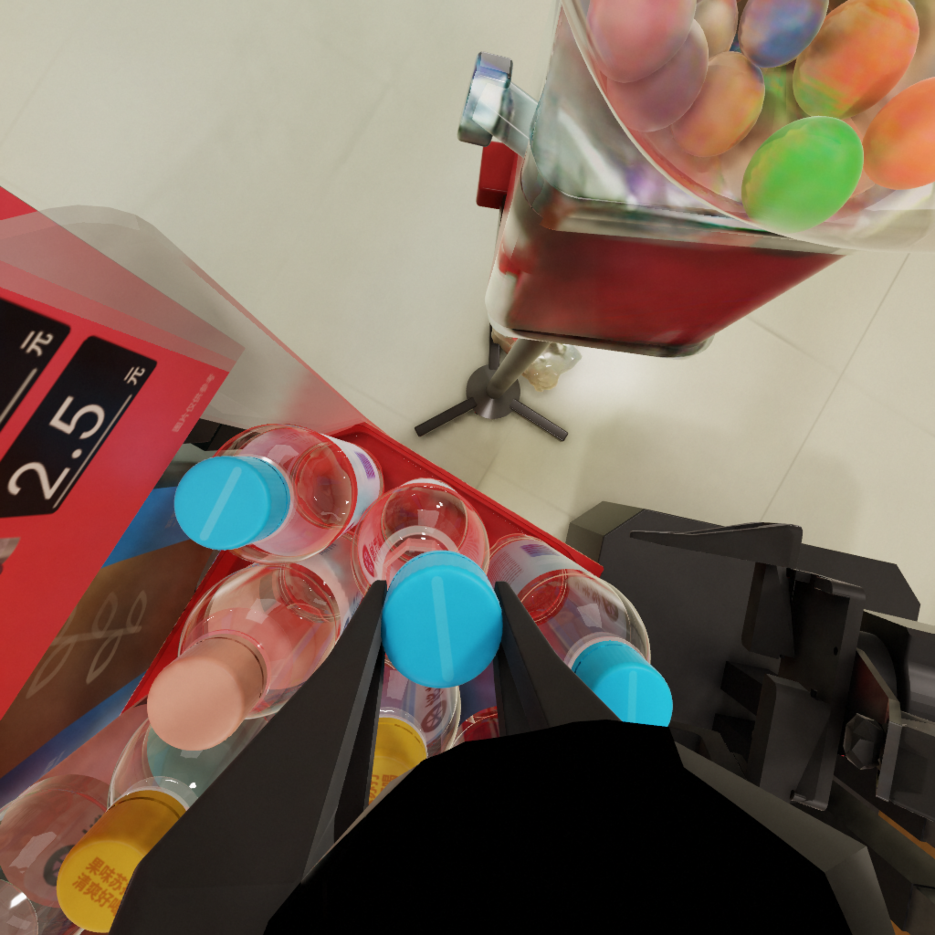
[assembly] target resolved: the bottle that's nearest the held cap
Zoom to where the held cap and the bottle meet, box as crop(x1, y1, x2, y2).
crop(330, 490, 520, 680)
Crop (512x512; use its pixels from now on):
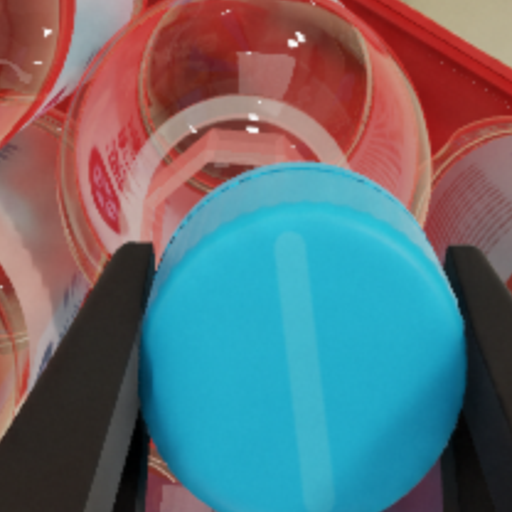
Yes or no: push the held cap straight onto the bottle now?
No. Shift the held cap 6.9 mm left. Then guide it straight on.
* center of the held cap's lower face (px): (298, 307)
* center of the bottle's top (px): (236, 247)
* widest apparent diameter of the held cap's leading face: 296 px
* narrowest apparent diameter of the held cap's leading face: 287 px
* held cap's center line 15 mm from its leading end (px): (302, 353)
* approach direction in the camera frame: [-0.07, 0.00, 1.00]
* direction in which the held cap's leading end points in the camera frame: [-0.08, 0.01, 1.00]
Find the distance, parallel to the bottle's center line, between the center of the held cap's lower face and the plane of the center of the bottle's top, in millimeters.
Unclear from nearly end-on: about 20 to 37 mm. A look from the side would help.
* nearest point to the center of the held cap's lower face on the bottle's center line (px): (229, 299)
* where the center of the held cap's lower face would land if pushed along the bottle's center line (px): (295, 255)
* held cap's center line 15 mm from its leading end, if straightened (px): (301, 354)
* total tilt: 0 degrees
